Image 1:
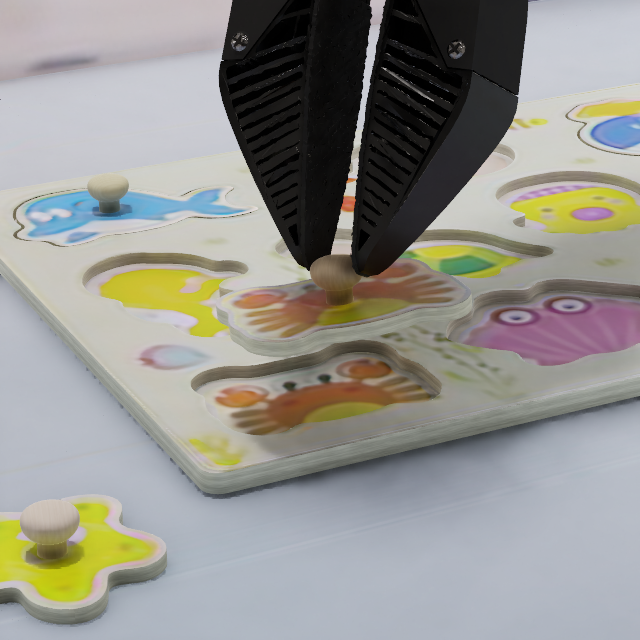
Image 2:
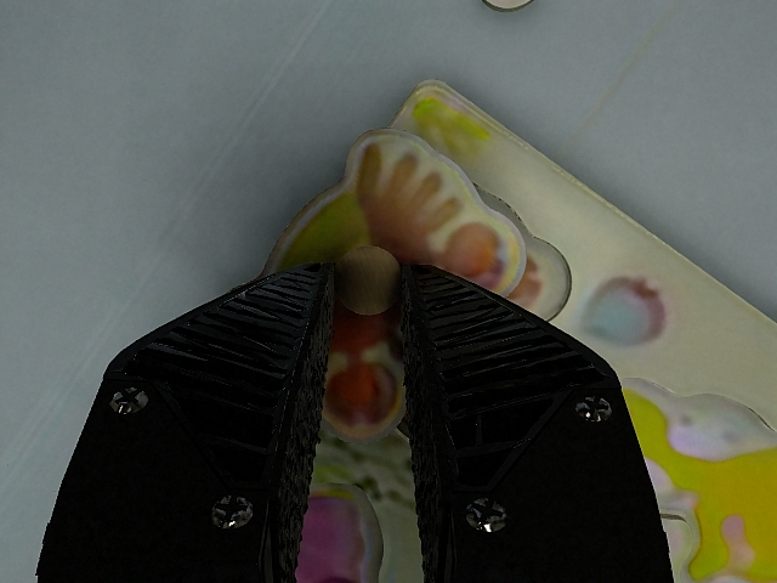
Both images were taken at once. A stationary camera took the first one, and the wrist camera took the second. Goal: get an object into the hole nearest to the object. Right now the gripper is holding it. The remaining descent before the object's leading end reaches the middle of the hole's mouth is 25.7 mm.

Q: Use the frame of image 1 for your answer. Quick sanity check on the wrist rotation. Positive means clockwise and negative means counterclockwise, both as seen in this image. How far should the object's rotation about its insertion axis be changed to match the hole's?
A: -3°

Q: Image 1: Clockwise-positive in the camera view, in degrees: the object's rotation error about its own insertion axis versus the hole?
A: 3°

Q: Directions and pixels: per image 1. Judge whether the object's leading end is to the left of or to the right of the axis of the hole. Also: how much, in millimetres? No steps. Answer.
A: 7.5 mm right

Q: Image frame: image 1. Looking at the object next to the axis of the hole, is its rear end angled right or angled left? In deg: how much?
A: 4 deg left

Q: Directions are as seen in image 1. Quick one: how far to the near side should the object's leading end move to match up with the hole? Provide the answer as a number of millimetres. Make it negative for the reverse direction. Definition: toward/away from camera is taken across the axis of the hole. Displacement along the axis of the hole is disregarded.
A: -13.6

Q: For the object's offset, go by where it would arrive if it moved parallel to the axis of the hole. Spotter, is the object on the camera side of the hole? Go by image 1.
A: Yes

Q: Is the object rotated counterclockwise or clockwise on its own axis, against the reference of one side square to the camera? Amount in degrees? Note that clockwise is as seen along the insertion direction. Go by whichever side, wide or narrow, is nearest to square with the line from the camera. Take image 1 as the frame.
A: 19 deg counterclockwise

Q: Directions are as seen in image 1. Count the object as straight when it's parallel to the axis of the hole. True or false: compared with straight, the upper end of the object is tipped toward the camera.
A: False
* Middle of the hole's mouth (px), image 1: x=314, y=384
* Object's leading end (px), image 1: x=341, y=311
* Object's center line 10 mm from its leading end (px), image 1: x=337, y=273
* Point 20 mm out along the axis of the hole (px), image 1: x=312, y=313
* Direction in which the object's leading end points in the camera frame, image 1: [0.10, 0.94, 0.33]
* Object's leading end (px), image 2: x=373, y=287
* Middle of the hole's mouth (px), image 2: x=438, y=315
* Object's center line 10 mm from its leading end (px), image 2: x=374, y=291
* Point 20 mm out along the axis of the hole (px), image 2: x=438, y=324
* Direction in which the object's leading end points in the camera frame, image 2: [-0.03, -0.08, 1.00]
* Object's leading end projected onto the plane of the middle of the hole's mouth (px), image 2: x=382, y=280
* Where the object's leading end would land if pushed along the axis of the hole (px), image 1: x=344, y=406

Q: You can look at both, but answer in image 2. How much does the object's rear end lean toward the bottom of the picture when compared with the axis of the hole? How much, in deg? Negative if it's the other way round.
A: 1

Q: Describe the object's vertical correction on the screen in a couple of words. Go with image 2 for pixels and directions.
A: Move it down

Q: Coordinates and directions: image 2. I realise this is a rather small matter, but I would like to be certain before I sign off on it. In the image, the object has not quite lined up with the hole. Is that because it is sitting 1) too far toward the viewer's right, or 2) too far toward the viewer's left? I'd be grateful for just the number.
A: 2

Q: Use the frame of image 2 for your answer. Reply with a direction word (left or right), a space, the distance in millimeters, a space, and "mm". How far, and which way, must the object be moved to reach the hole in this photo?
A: right 13.2 mm
